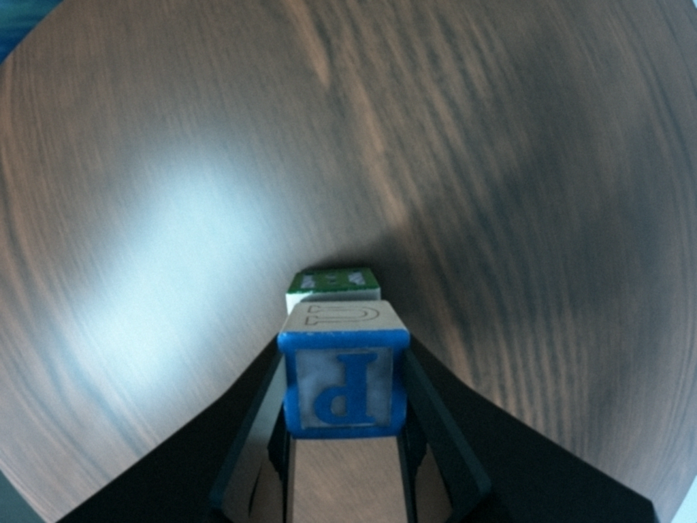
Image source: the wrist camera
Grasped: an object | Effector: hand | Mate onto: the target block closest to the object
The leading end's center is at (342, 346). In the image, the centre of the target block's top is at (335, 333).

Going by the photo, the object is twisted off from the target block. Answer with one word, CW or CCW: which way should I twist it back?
CCW
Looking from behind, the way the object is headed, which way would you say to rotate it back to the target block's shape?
Counterclockwise.
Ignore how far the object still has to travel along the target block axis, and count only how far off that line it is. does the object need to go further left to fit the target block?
yes
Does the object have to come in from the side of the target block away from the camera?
Yes
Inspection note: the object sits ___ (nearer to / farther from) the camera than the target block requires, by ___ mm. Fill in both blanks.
Farther from, 3.4 mm
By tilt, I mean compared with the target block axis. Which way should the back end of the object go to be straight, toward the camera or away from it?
Away from the camera, by 4°.
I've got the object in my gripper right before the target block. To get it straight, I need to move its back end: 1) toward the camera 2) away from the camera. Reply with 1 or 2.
2
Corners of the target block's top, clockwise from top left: (285, 292), (380, 285), (382, 370), (295, 376)
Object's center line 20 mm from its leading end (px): (343, 372)
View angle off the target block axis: 23°
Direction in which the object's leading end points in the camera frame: [-0.04, -0.11, 0.99]
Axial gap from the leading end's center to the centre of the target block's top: 2.8 mm
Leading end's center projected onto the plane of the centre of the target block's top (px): (342, 342)
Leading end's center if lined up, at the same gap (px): (336, 337)
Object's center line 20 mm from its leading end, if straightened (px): (344, 377)
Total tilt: 4°
